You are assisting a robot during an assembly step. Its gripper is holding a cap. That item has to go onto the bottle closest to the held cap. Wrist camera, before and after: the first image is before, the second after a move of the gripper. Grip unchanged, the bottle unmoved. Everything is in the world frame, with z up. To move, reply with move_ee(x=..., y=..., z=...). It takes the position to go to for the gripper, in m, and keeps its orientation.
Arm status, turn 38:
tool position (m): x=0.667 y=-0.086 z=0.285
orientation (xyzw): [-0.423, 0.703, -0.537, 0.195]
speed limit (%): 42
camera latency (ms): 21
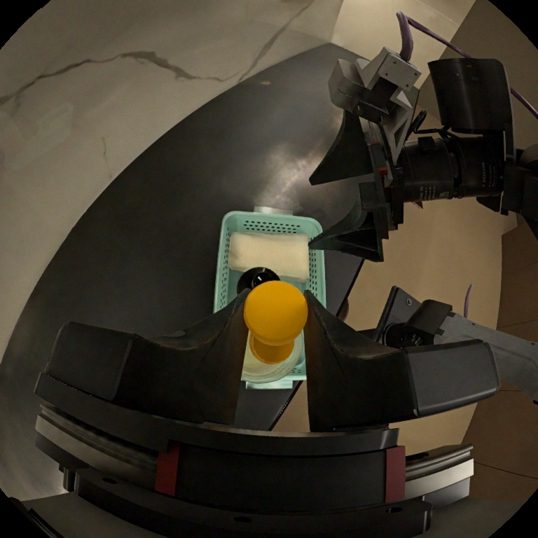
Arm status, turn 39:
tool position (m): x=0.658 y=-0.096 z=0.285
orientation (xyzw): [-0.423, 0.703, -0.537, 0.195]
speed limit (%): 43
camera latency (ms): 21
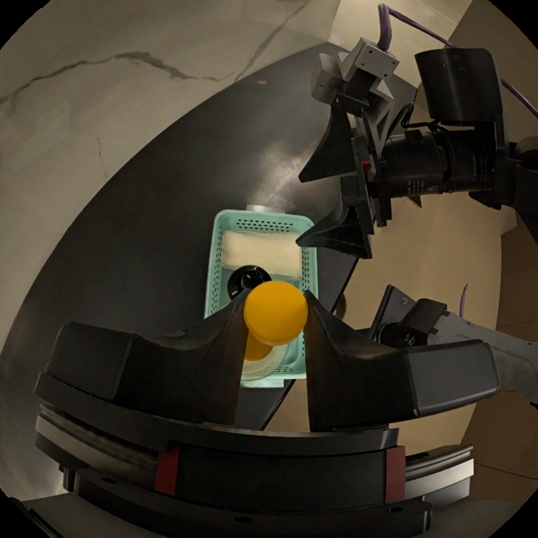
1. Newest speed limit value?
43%
